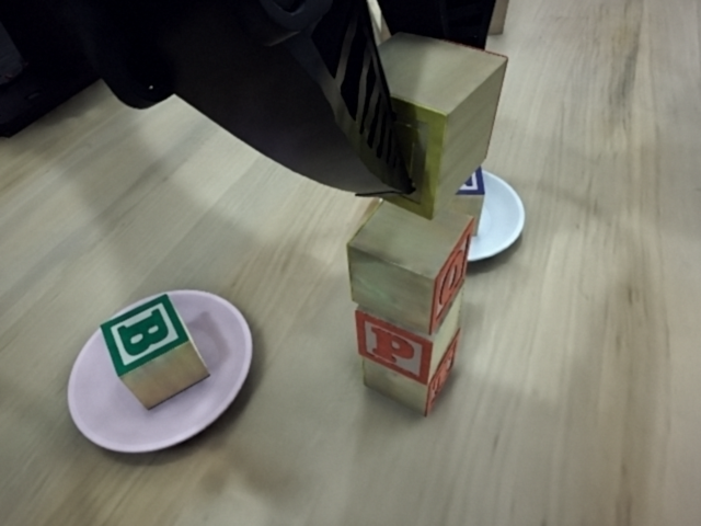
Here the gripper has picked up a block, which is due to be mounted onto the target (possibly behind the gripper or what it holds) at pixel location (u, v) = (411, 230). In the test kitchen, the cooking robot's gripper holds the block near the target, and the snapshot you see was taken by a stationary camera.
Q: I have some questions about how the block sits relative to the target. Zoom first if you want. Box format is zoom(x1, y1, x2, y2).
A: zoom(270, 90, 630, 450)
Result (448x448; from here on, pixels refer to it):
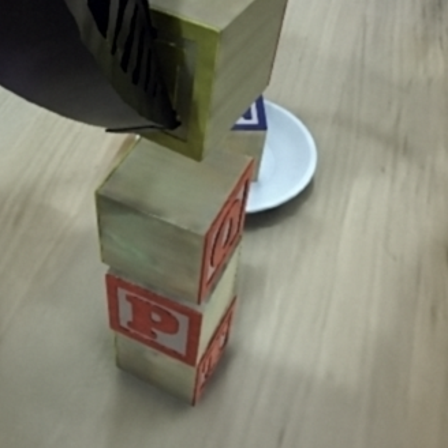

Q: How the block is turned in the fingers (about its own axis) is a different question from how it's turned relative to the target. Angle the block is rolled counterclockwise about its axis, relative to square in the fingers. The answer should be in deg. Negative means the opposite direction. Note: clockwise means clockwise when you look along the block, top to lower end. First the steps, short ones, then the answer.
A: Across its lower end, its midline runs from (122, 77) to (236, 122)
Square in the fingers, that would run from (118, 81) to (240, 118)
So it's rolled about 7° clockwise
Final answer: -7

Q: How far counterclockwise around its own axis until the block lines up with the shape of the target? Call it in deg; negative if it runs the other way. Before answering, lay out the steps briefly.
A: Across its lower end, its midline runs from (122, 77) to (236, 122)
Matched to the target, that would run from (119, 80) to (239, 119)
So it's rolled about 5° clockwise
Final answer: 5

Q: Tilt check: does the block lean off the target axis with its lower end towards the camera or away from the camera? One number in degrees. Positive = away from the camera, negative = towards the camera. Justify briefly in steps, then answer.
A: Lower end at (177, 99)
20 mm back along its center line: (184, 15)
If it were straight, that would be at (181, 15)
The difference has a component of 0.3 px away from the camera
At about 2.71 px/mm, that's 0.3 / 2.71 = 0.1 mm
Its top leans asin(0.1 / 20) = 0° that way
Final answer: 0

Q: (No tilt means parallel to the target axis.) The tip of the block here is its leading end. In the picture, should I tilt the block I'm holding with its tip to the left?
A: No

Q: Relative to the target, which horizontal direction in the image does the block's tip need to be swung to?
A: Right

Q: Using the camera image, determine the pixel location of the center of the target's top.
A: (175, 174)

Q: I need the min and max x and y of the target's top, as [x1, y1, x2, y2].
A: [92, 122, 256, 237]

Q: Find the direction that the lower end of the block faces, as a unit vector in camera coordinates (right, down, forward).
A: [0.03, 0.66, 0.75]

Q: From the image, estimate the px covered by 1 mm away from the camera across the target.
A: 2.8

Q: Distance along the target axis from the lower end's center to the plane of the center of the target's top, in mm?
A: 22.9 mm

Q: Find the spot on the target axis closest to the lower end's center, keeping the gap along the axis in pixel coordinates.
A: (179, 99)

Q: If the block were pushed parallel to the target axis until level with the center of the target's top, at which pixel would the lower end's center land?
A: (173, 173)
